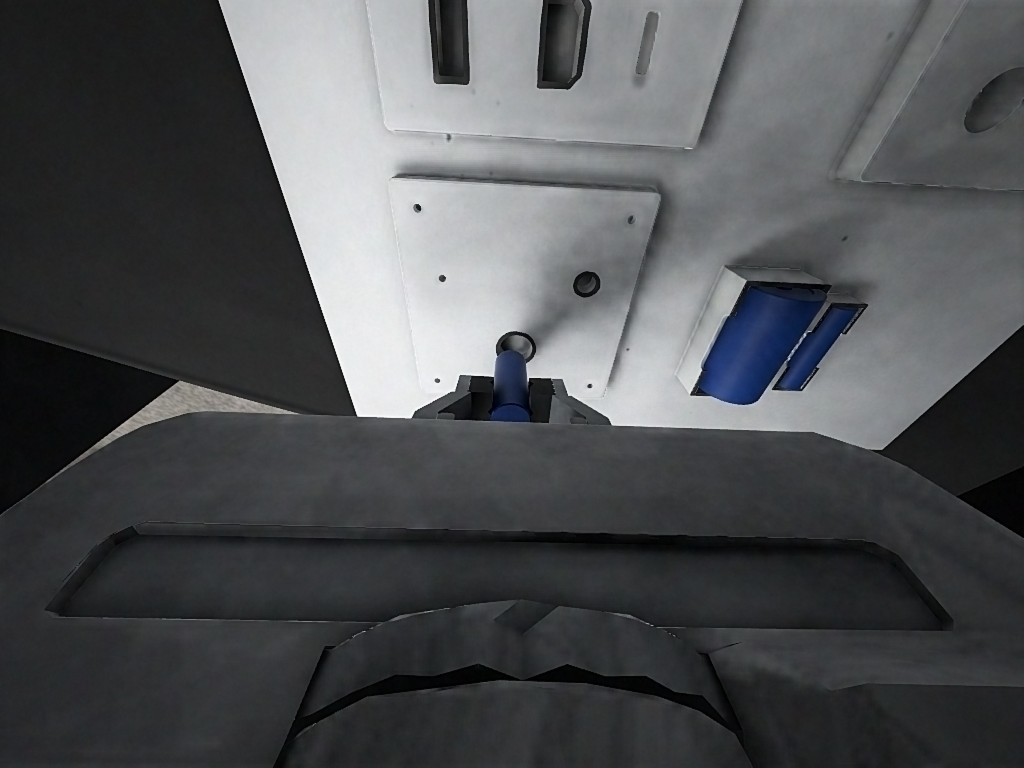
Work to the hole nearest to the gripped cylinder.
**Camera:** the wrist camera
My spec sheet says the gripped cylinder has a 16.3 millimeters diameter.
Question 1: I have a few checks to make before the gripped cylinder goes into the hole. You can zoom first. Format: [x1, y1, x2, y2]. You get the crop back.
[410, 300, 580, 470]
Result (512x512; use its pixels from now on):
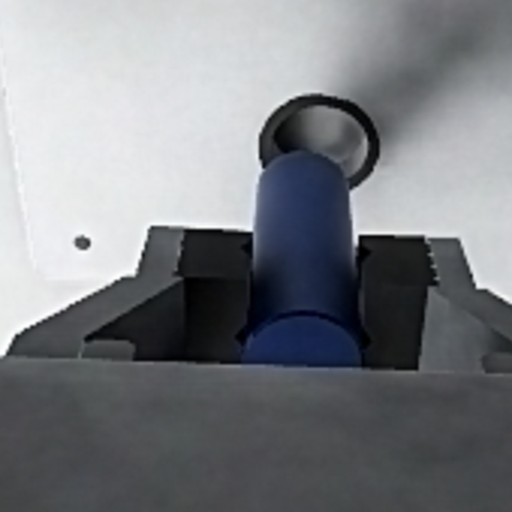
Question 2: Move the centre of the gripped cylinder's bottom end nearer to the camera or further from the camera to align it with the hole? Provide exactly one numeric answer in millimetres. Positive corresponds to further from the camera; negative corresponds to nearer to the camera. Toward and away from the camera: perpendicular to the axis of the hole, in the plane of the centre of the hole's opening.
-2.9
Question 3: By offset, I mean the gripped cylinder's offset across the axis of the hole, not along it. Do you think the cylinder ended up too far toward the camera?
No
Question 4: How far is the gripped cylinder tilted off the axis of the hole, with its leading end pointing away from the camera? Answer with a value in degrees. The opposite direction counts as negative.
7.3
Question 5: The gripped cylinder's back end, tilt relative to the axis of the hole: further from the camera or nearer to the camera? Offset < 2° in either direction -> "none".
Nearer
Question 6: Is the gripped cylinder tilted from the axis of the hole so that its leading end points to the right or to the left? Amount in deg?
0.1° left
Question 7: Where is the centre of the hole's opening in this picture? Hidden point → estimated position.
(319, 149)
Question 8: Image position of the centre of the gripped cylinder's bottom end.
(302, 191)
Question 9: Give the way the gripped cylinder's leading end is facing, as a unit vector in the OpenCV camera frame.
[-0.01, -0.51, 0.86]
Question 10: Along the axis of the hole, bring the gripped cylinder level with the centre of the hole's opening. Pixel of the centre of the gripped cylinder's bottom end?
(302, 163)
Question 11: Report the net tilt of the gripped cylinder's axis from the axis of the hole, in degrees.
7.3
